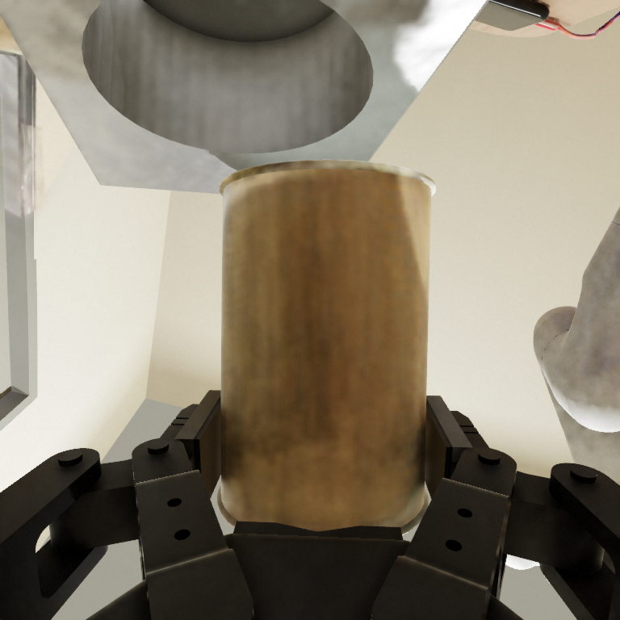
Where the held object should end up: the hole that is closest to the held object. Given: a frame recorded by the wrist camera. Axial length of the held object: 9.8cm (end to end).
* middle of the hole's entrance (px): [235, 89]
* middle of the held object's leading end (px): [326, 189]
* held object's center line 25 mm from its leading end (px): [326, 268]
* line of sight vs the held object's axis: 77 deg
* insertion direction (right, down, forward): [-0.01, -0.99, 0.14]
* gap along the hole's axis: 12.0 mm
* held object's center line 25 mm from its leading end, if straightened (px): [328, 266]
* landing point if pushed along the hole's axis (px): [326, 153]

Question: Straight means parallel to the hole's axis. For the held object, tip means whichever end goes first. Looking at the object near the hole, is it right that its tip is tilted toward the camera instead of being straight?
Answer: Yes

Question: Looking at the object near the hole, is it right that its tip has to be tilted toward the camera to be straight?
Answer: No

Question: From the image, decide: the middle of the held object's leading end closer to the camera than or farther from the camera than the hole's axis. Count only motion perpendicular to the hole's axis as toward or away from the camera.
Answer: farther

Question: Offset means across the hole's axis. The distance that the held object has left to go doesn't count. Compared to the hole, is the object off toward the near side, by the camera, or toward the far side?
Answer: Toward the far side, 31.6 mm.

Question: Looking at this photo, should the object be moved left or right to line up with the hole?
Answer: It should be moved left.

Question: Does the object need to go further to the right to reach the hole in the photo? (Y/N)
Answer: N
